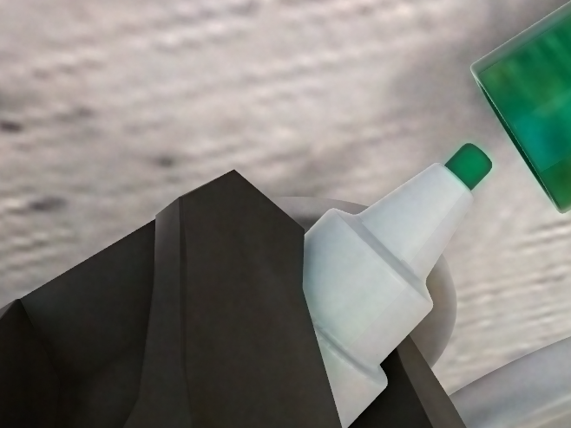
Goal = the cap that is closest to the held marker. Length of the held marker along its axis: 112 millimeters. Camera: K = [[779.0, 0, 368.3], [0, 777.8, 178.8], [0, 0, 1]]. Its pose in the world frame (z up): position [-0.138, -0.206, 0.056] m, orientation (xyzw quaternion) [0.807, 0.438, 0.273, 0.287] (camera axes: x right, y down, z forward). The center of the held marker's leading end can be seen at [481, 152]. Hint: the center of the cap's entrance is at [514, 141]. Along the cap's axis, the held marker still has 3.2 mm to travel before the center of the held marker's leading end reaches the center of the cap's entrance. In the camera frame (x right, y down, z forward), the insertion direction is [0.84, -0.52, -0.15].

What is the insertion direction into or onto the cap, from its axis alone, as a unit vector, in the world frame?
[0.00, 0.99, -0.10]

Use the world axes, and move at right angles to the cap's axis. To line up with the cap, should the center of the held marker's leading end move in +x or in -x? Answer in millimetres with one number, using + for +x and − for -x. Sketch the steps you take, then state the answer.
Move down in the image ≈ 0.7 mm, along [0.68, 0.07, 0.73]
Move away from the camera ≈ 2.5 mm, along [0.74, -0.07, -0.67]
x: 0.7 × 0.68 + 2.5 × 0.74 = 2.3 mm
=> 2.3

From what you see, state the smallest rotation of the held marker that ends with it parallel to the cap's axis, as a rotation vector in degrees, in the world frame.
[17, 0, -3]

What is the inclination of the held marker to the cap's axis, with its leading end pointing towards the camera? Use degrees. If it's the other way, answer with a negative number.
-9

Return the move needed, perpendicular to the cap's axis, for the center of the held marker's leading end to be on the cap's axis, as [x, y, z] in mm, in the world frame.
[2.3, -0.1, -1.2]

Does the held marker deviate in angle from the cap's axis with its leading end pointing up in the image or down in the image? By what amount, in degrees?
Up, 15 degrees

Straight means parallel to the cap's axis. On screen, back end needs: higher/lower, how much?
Higher, 15°
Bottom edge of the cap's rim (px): [552, 202]
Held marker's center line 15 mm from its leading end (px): [373, 265]
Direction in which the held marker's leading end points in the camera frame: [0.69, -0.72, 0.02]
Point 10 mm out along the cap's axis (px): [427, 193]
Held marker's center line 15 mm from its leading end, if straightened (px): [350, 232]
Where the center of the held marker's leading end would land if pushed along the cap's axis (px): [511, 134]
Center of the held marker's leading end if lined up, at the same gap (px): [485, 158]
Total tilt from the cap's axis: 18 degrees
